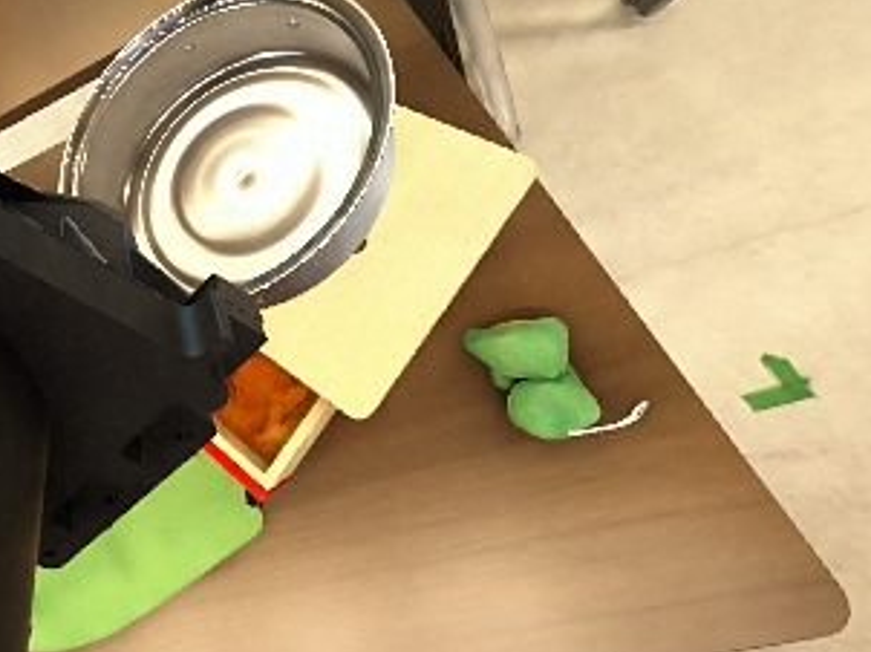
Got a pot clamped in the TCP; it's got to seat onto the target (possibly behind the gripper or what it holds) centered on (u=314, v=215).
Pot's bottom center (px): (242, 177)
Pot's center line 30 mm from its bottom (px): (194, 132)
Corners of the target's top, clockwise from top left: (278, 55), (546, 163), (362, 425), (134, 256)
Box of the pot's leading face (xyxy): [132, 59, 391, 311]
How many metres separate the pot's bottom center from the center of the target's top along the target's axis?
Unclear from this far: about 0.113 to 0.145 m. A closer look would settle it.
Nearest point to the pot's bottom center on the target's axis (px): (275, 82)
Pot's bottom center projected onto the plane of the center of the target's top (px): (296, 274)
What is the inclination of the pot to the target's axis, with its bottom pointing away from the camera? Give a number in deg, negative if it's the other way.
-9
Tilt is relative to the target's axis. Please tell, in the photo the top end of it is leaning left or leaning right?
left
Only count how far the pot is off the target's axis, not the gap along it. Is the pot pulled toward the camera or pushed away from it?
pulled
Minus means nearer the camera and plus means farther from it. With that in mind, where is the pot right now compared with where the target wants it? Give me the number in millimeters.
-27 mm
